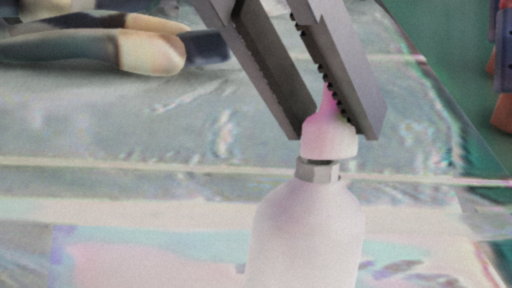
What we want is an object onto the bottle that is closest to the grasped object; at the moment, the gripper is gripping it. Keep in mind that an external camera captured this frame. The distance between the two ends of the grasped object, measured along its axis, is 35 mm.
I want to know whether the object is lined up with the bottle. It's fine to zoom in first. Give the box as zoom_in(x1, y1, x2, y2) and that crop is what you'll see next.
zoom_in(270, 60, 400, 190)
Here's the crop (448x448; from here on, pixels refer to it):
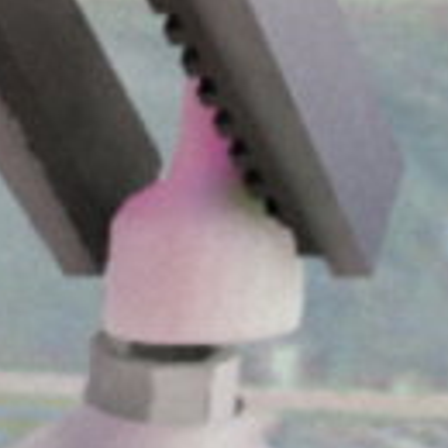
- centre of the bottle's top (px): (165, 345)
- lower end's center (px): (200, 334)
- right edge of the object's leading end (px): (298, 338)
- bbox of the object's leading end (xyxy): [104, 311, 297, 357]
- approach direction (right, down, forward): [-0.07, 0.95, 0.30]
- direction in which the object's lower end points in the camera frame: [-0.03, 0.97, 0.22]
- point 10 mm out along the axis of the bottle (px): (174, 233)
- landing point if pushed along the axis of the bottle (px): (199, 348)

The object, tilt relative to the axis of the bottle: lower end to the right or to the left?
right

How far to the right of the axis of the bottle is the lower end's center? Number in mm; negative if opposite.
2.9

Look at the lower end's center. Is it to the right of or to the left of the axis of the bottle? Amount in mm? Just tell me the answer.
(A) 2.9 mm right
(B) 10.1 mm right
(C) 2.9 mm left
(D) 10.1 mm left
A

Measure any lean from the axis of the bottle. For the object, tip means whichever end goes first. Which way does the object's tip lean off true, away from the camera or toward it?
Toward
